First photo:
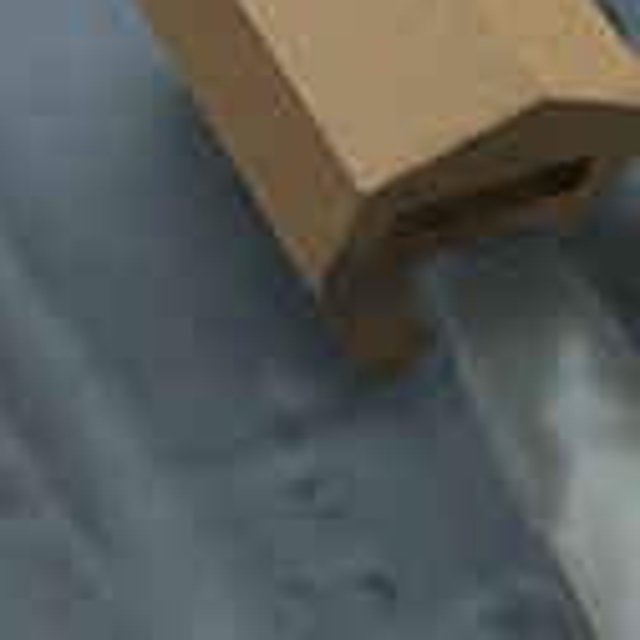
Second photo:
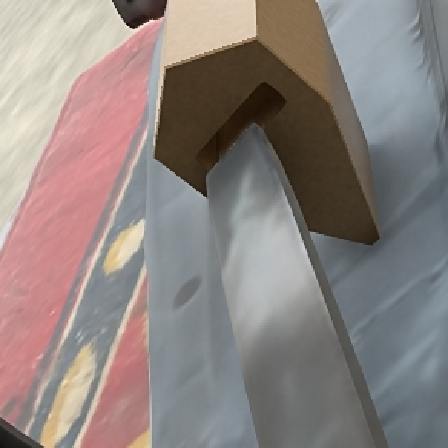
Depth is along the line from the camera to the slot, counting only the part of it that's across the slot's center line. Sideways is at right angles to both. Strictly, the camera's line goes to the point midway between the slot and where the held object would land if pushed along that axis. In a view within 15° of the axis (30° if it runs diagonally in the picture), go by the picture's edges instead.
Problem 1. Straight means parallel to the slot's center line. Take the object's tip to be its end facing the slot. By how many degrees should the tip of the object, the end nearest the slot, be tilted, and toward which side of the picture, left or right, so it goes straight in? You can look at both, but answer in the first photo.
4° to the left

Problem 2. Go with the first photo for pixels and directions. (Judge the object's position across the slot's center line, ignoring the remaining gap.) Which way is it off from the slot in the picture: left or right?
Left

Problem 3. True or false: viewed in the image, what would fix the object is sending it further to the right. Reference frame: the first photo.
True

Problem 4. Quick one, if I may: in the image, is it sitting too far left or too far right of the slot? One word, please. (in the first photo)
left

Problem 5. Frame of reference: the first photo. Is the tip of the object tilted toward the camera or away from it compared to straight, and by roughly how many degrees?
Toward the camera, 10°

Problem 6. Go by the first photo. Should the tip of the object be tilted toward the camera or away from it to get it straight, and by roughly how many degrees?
Away from the camera, 10°

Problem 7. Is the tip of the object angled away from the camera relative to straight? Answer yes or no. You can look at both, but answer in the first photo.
no
